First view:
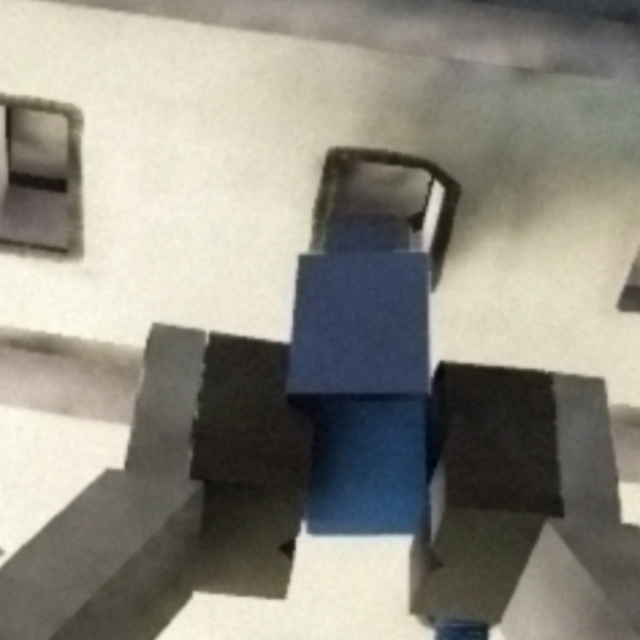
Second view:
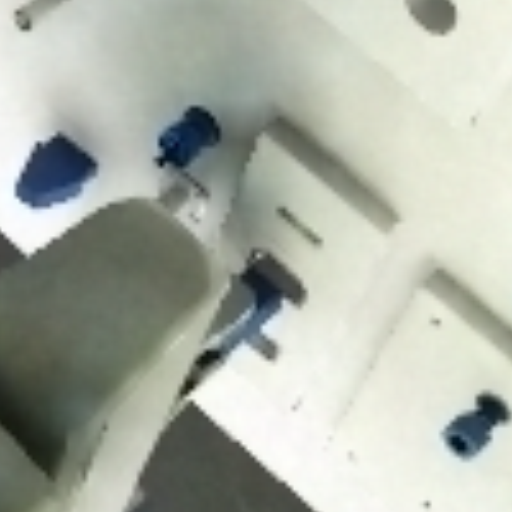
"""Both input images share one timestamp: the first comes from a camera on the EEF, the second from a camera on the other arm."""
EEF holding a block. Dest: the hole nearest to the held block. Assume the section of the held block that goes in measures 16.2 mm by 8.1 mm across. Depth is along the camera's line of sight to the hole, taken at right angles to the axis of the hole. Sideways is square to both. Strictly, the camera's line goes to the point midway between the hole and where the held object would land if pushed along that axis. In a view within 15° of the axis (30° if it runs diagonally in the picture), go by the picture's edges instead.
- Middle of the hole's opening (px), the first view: (380, 234)
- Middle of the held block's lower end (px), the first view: (372, 273)
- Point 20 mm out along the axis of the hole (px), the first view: (371, 391)
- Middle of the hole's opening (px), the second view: (277, 277)
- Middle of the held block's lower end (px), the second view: (264, 287)
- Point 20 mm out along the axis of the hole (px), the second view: (237, 313)
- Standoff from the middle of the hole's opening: 6 mm
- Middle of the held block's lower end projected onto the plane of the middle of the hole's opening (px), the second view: (276, 277)
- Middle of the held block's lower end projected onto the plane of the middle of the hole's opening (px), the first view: (375, 229)

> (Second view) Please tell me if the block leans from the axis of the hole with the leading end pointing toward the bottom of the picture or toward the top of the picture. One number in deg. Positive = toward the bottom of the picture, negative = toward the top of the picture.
3

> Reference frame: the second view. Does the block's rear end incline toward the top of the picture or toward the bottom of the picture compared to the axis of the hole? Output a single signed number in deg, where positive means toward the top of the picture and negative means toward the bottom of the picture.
3

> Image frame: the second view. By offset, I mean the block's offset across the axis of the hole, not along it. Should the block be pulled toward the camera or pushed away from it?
pulled

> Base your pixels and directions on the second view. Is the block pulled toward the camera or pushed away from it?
pushed

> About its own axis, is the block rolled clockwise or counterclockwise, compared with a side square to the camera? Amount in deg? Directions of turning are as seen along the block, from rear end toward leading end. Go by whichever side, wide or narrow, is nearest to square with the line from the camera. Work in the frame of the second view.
Can't tell exactly from this view: probably between 15 deg counterclockwise and 58 deg counterclockwise. A closer look or another angle would help.

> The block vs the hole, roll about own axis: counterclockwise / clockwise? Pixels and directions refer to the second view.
Counterclockwise

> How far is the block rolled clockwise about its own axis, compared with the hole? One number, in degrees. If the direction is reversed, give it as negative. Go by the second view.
-11

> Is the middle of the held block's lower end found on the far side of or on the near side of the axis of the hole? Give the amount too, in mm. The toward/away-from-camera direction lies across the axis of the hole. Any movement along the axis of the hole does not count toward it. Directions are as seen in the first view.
1 mm to the near side

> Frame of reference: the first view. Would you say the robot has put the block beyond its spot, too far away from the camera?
No
